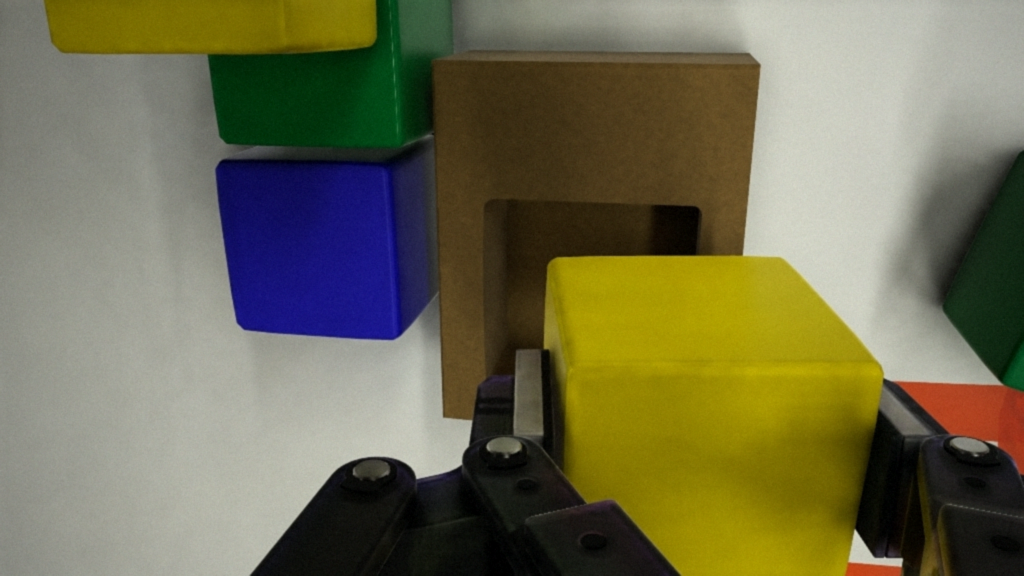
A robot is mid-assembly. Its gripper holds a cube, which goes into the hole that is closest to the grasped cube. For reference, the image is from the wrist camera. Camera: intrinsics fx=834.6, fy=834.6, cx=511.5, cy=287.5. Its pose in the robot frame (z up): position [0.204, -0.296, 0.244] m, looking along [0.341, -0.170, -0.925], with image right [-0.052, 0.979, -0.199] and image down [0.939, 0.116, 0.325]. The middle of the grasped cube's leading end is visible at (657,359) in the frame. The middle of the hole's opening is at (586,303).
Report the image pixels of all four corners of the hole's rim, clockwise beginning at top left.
(482,196), (702,206), (687,407), (484,389)
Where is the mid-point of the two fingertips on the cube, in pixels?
(672,385)
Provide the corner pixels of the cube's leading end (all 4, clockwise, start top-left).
(545,251), (786,253), (758,456), (541,454)
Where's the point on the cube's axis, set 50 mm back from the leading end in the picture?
(704,501)
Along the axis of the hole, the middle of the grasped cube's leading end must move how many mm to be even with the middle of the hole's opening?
33 mm
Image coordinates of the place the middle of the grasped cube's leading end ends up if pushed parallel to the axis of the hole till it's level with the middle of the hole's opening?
(662,306)
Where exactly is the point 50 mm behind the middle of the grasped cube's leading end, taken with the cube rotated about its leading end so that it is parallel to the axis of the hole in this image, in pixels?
(645,482)
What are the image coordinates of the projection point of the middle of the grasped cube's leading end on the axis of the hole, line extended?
(569,354)
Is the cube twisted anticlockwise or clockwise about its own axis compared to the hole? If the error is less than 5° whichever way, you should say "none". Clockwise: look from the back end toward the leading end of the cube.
none
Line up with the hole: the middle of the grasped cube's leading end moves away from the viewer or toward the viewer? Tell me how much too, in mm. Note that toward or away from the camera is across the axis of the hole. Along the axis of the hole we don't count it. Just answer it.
away, 4 mm
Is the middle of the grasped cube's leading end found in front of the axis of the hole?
yes
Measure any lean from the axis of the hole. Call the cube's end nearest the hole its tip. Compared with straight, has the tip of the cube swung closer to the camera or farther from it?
closer
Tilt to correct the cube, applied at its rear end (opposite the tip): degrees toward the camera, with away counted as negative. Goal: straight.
2°
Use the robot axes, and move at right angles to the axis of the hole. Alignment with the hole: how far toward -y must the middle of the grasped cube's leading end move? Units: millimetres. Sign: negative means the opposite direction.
19
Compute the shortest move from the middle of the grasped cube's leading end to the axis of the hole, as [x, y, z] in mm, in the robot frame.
[1.7, -19.3, 0.0]
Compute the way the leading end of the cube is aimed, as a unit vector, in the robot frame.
[-0.05, -0.20, -0.98]
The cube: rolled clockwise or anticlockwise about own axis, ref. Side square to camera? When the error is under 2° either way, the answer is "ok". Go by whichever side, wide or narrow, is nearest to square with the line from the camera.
clockwise
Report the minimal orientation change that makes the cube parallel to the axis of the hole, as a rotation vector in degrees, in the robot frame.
[11, -3, 0]
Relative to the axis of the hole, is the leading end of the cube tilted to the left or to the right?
left
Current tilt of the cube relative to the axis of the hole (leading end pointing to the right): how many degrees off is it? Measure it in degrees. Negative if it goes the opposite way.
-12
